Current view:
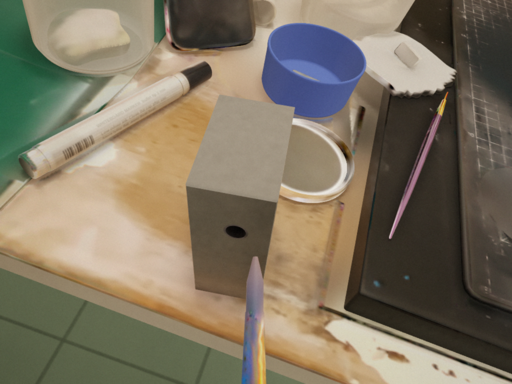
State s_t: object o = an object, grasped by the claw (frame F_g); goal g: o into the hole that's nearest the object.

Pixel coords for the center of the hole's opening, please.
(235, 232)

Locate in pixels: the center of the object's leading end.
(255, 257)

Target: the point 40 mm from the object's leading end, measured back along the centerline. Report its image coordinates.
(254, 364)

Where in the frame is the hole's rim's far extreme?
(234, 237)

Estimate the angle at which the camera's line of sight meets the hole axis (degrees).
57°

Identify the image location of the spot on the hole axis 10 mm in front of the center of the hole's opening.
(230, 252)

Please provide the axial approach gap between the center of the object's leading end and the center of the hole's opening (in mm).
8.6 mm

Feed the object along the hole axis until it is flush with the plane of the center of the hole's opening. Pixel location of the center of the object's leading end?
(258, 239)

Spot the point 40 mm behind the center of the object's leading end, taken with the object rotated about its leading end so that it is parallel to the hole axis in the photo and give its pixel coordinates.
(234, 357)

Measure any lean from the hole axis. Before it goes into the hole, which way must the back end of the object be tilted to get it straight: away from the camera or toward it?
The back end must be tilted 13° toward the camera.

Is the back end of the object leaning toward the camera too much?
No

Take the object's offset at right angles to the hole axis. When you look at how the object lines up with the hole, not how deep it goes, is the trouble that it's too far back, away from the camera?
Yes

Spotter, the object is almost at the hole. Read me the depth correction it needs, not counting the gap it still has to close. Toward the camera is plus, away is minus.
+1.5 mm

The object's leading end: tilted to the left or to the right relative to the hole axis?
Left

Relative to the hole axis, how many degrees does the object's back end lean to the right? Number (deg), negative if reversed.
11
